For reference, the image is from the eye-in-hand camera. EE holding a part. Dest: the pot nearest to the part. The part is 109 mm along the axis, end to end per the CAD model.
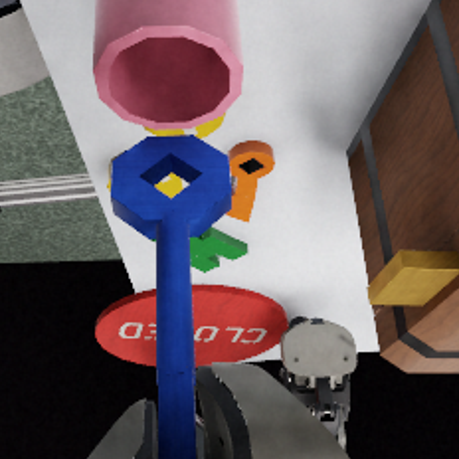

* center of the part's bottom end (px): (170, 145)
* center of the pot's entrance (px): (169, 83)
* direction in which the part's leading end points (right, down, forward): [-0.06, -0.80, 0.60]
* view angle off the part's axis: 42 degrees

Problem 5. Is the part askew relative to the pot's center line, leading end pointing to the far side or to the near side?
far side

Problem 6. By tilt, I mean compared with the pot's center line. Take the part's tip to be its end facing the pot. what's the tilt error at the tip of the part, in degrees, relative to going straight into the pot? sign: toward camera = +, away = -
-11°

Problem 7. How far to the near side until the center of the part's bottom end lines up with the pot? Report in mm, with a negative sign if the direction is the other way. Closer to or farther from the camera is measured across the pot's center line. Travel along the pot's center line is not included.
4

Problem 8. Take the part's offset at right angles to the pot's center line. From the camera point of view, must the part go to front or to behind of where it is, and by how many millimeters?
To front, 4 mm

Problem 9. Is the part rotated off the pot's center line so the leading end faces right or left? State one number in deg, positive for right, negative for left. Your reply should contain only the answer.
0
